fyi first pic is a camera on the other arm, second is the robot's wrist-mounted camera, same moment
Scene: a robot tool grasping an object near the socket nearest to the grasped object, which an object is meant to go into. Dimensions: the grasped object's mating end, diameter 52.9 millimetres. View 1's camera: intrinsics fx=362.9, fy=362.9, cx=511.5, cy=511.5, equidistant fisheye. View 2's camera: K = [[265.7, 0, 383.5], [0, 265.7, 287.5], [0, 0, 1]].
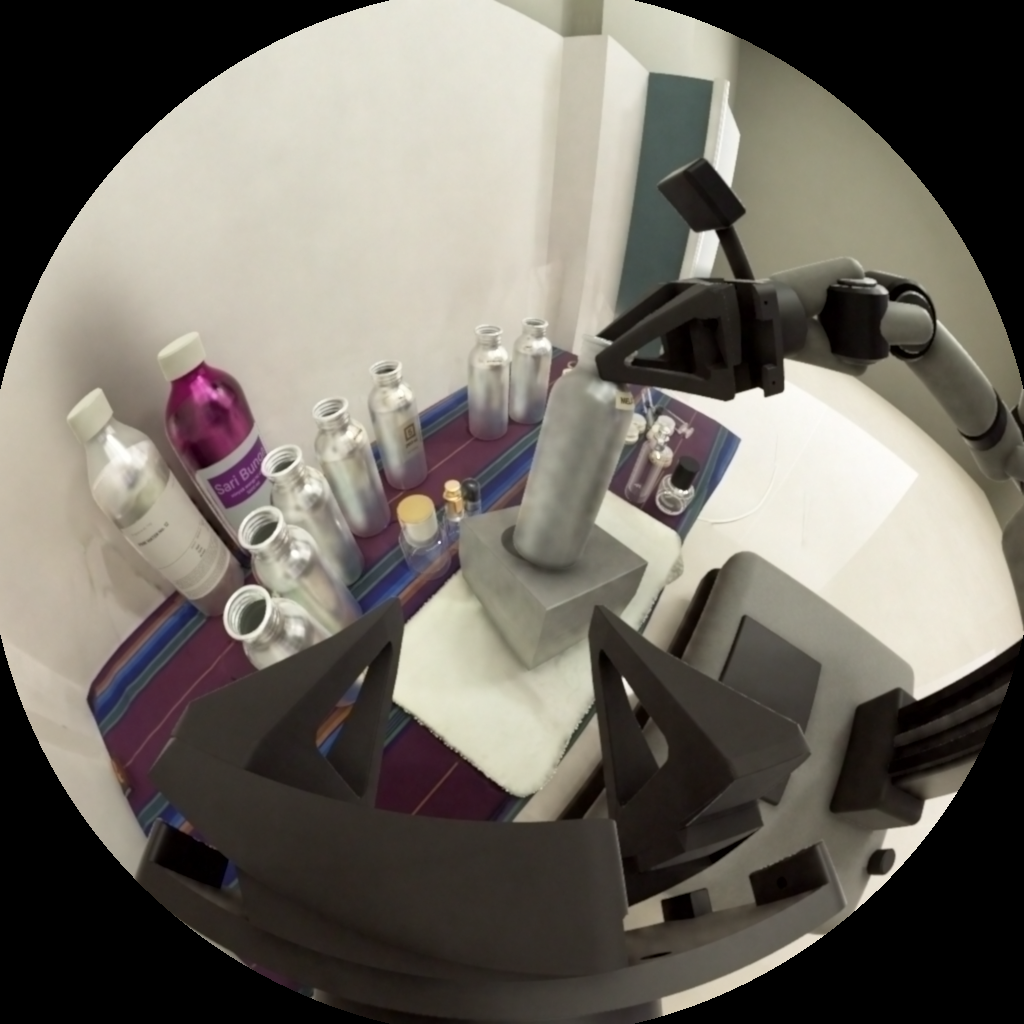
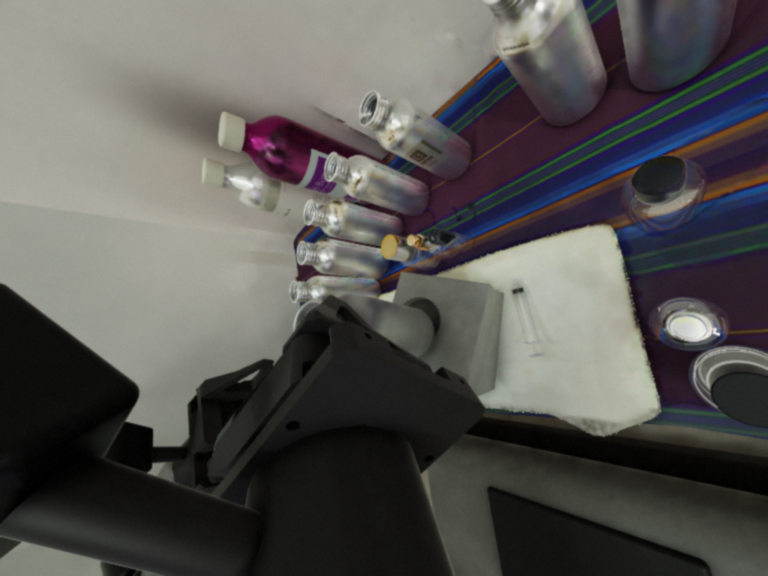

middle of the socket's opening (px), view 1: x=535, y=541
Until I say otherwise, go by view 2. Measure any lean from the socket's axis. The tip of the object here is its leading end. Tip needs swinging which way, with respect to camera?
Toward the camera.
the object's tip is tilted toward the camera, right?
no
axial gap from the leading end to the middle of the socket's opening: 4.3 mm
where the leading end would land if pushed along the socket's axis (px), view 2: x=413, y=332
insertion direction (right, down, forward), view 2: [0.53, 0.25, 0.81]
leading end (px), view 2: x=412, y=332
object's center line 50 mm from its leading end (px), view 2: x=390, y=331
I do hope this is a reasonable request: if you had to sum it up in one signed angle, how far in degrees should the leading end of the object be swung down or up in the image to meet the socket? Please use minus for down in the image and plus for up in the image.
-5°
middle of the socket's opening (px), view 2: x=417, y=320
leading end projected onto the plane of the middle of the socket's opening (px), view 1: x=546, y=551
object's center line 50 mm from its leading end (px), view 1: x=566, y=489
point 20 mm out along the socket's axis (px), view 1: x=539, y=519
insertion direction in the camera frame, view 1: [-0.11, 0.86, 0.50]
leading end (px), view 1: x=547, y=546
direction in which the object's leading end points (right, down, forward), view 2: [0.50, 0.15, 0.85]
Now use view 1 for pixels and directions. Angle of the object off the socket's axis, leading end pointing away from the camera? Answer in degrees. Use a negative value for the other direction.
1
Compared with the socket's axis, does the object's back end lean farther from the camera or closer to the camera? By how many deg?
closer, 1°
